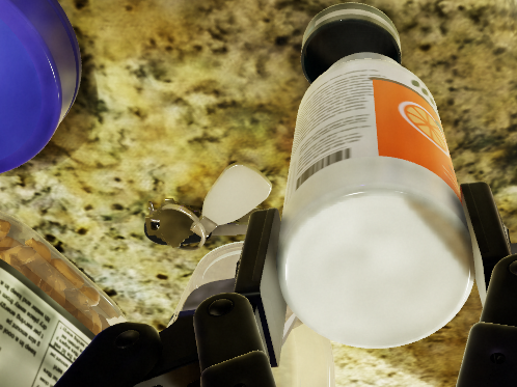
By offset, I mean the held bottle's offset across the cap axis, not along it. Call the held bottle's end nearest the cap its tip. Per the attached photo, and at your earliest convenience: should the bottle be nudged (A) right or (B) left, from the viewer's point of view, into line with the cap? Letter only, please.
B

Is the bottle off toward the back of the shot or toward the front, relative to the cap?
Toward the back

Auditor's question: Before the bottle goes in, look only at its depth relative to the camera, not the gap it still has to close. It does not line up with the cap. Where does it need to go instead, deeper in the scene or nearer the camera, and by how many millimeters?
Nearer the camera, 8 mm

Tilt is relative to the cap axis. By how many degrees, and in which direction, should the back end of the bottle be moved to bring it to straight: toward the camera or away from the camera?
12°, away from the camera

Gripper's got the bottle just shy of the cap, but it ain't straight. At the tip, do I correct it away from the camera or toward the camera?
Toward
